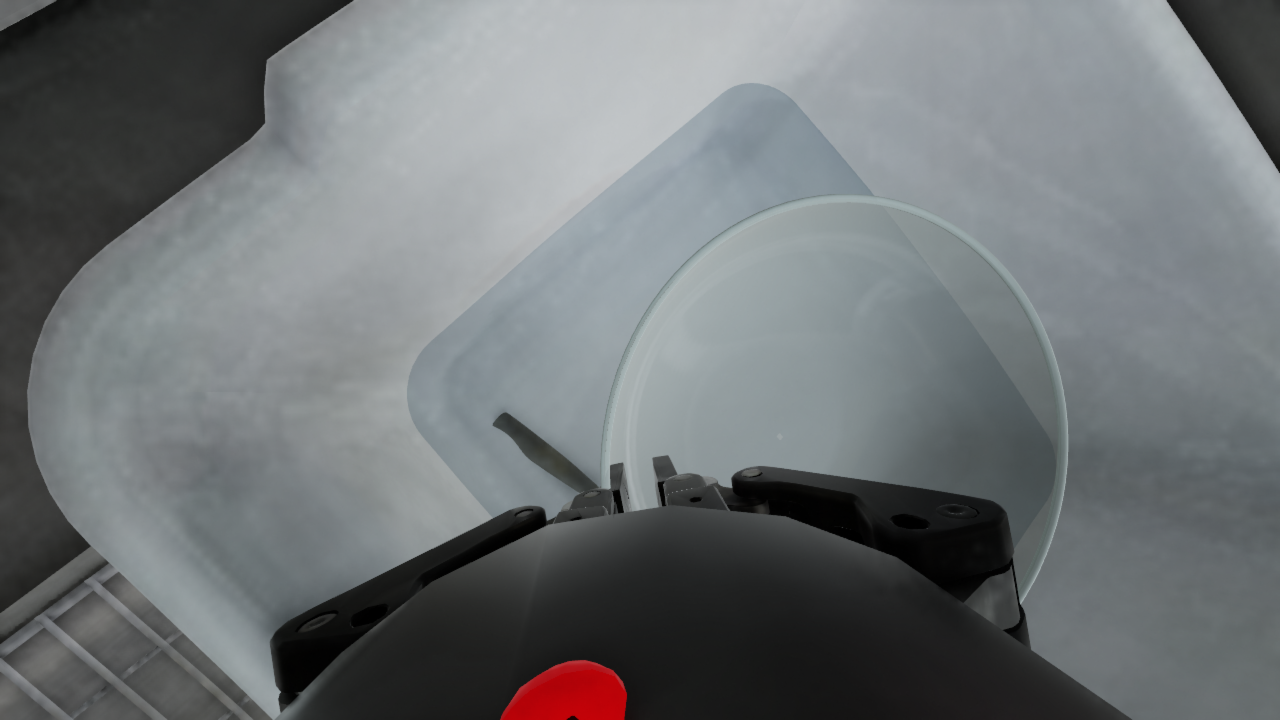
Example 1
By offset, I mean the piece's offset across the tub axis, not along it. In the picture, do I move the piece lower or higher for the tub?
Move it lower in the picture.
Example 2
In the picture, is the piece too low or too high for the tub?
It's too high in the picture.
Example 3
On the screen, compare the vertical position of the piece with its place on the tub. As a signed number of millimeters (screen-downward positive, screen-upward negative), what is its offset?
-3 mm
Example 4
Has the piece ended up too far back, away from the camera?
No
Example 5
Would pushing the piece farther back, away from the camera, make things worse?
No
